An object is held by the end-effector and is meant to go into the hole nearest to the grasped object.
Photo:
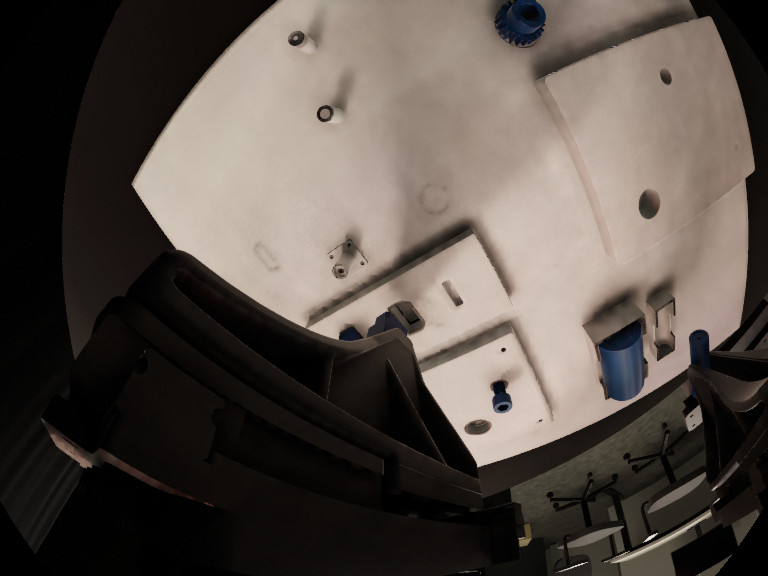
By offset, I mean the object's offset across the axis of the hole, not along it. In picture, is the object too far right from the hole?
No

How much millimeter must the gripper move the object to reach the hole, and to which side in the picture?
7.5 mm to the right

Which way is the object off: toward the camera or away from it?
Toward the camera, 3.6 mm.

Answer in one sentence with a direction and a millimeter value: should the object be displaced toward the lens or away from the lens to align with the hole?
It should be displaced 3.6 mm away from the lens.

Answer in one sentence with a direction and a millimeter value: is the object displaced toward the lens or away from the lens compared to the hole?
It is displaced 3.6 mm toward the lens.

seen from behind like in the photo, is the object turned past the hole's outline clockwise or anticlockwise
anticlockwise
